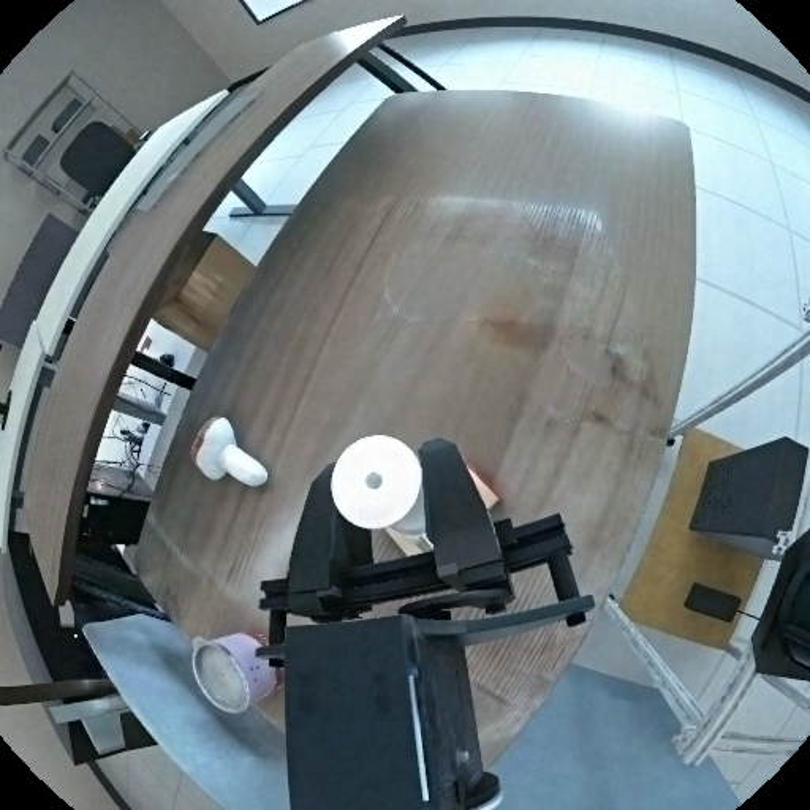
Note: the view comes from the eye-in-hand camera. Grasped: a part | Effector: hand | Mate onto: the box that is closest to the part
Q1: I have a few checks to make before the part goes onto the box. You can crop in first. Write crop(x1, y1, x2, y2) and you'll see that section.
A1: crop(290, 290, 610, 610)
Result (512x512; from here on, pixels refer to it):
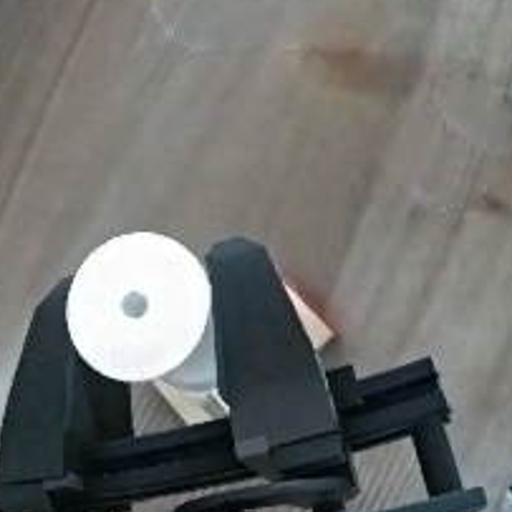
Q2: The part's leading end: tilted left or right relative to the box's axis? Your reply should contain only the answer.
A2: Left
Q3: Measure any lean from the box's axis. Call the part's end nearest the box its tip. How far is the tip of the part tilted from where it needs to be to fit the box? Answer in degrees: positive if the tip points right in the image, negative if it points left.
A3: -3.0°
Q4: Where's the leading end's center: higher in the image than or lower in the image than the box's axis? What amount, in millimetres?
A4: 4 mm higher
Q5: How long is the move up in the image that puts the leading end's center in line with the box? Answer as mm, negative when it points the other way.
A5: -4
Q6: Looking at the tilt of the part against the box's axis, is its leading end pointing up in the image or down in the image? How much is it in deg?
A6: 6.5 deg down
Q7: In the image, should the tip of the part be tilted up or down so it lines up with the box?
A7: up
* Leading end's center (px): (198, 338)
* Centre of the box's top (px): (232, 350)
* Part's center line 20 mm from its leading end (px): (177, 327)
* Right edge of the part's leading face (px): (253, 337)
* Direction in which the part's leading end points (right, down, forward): [0.28, 0.38, 0.88]
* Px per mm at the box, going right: 2.3
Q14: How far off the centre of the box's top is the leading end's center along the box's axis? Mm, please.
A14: Can't tell exactly from nearly end-on: about 68 to 93 mm. A side view would help.
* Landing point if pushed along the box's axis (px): (261, 340)
